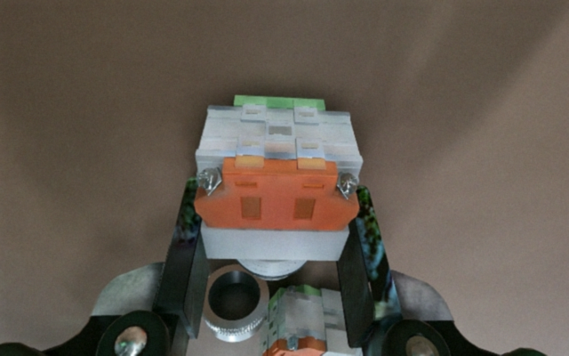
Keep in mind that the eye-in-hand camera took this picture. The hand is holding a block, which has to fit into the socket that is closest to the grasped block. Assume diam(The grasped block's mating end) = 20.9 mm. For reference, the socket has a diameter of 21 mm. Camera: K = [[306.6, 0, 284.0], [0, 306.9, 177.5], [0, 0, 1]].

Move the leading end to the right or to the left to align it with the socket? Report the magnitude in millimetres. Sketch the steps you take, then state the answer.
Leading end at (271, 253), socket at (234, 294)
Gap along the axis ≈ 27.9 mm
Pushed straight in, it lands at (268, 290)
Its miss has a component of 34.4 px to the right
Scale that way ≈ 2.42 px/mm
Offset = 34.4 / 2.42 = 14.2 mm
Final answer: 14.2 mm left
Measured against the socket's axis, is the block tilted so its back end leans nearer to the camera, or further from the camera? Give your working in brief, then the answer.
Leading end at (271, 253)
50 mm back along its center line: (279, 146)
If it were straight, that would be at (278, 138)
The difference has a component of 7.9 px nearer to the camera
At about 2.48 px/mm, that's 7.9 / 2.48 = 3.2 mm
Its back end leans asin(3.2 / 50) = 4° that way, so its leading end points further from the camera
Final answer: nearer
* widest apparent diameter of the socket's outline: 54 px
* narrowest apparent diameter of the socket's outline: 48 px
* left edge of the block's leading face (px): (241, 254)
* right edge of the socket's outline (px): (260, 292)
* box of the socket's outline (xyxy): [207, 271, 260, 320]
